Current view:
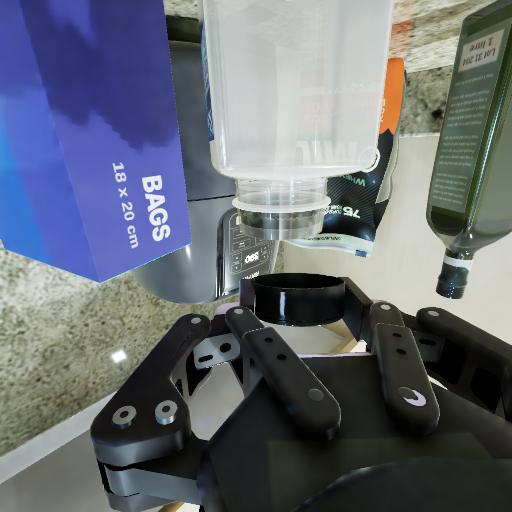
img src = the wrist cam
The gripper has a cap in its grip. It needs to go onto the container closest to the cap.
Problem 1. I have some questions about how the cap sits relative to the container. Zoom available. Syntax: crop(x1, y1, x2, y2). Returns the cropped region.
crop(220, 130, 470, 380)
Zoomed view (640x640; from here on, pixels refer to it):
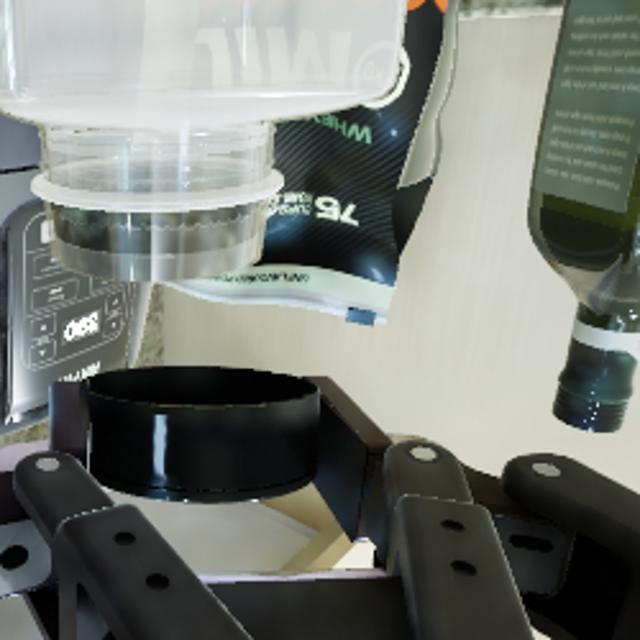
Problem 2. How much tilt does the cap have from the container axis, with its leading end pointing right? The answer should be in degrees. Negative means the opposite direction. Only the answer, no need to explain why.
-0.5
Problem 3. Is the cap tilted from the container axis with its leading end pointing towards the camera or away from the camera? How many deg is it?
away, 16.5°
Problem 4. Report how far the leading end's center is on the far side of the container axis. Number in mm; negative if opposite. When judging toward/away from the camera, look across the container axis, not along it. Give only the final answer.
-12.6
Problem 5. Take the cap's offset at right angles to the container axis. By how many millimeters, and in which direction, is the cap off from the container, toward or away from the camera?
12.6 mm toward the camera
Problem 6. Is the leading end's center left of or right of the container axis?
right
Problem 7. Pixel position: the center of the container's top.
(155,250)
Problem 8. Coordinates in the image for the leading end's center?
(195,382)
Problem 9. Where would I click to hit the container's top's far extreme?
(158,225)
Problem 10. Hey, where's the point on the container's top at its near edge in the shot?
(151,283)
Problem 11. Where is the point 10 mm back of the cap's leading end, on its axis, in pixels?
(195,425)
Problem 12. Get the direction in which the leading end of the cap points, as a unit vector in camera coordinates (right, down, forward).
[-0.01, -1.00, -0.09]
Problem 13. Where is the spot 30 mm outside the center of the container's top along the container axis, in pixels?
(155,366)
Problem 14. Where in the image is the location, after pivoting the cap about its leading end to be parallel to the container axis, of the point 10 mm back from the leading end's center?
(194,421)
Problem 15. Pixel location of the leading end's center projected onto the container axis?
(155,359)
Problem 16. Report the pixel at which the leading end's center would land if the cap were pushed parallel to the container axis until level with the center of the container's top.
(198,266)
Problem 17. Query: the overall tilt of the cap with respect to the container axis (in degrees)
16.5°
